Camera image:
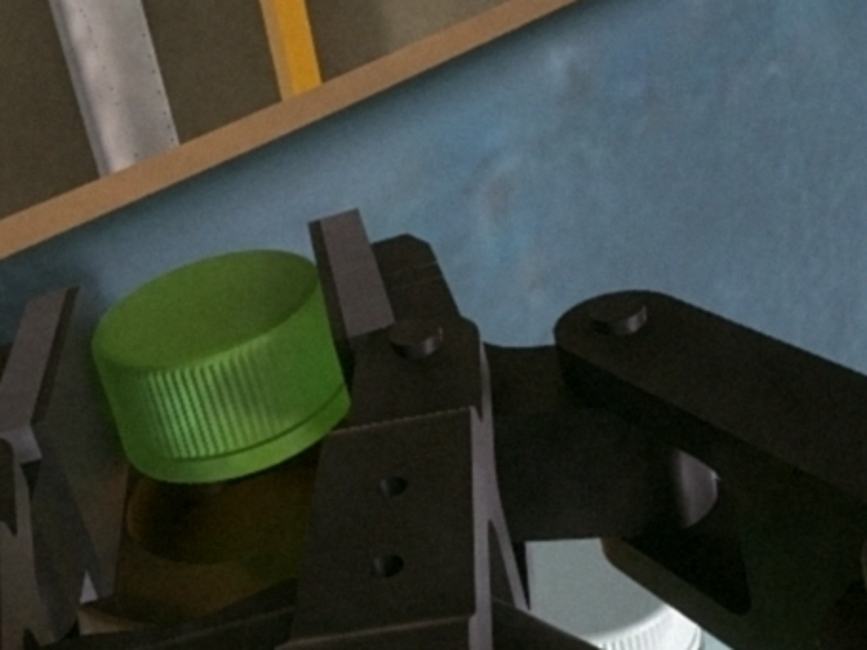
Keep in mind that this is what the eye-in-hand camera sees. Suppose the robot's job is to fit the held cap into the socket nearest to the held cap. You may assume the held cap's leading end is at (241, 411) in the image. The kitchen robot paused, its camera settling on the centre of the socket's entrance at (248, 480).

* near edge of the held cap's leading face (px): (261, 470)
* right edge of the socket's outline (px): (367, 438)
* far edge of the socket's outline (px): (230, 420)
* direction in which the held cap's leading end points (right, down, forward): [0.26, 0.90, 0.34]
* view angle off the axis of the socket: 58°
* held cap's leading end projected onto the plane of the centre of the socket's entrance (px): (253, 448)
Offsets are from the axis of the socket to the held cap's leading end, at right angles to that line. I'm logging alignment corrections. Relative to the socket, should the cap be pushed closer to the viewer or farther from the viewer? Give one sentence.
It should be pushed closer to the viewer.
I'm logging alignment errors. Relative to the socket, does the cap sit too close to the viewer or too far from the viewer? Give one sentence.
It sits too far from the viewer.
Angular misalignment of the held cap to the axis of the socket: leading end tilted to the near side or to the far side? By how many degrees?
1° to the near side
